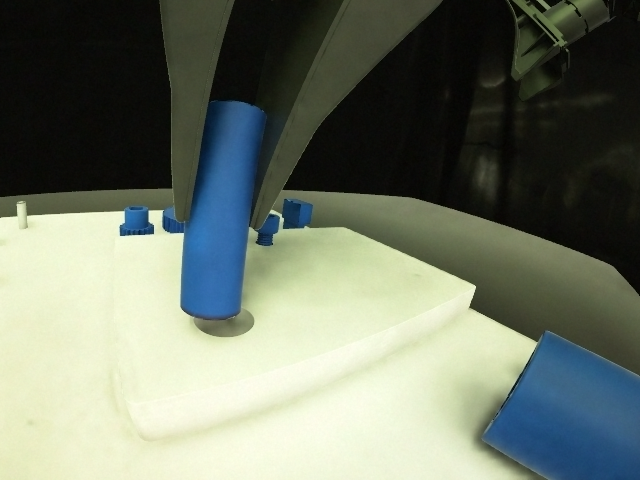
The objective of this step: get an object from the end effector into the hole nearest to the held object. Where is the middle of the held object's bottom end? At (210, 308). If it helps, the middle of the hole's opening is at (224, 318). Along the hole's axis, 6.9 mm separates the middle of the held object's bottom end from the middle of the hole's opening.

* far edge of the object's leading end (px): (211, 298)
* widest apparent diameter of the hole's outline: 60 px
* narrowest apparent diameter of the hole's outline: 33 px
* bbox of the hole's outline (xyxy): [193, 303, 254, 336]
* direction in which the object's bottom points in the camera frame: [-0.15, 0.98, 0.11]
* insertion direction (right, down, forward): [-0.16, 0.95, 0.28]
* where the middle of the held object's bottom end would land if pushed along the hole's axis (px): (210, 330)
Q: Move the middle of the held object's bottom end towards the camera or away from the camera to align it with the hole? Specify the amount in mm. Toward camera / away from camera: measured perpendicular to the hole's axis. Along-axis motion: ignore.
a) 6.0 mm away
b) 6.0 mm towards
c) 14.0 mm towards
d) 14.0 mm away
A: a
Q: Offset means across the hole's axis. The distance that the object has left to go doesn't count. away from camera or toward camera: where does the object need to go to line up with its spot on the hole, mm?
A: away from camera, 6.0 mm
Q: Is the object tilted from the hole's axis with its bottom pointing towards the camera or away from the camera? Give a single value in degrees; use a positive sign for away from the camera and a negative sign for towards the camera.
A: -9.6
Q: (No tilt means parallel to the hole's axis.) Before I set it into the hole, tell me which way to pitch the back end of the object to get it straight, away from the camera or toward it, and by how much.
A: Toward the camera by 9.6°
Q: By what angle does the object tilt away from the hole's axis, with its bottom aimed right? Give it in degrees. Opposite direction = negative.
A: -2.7
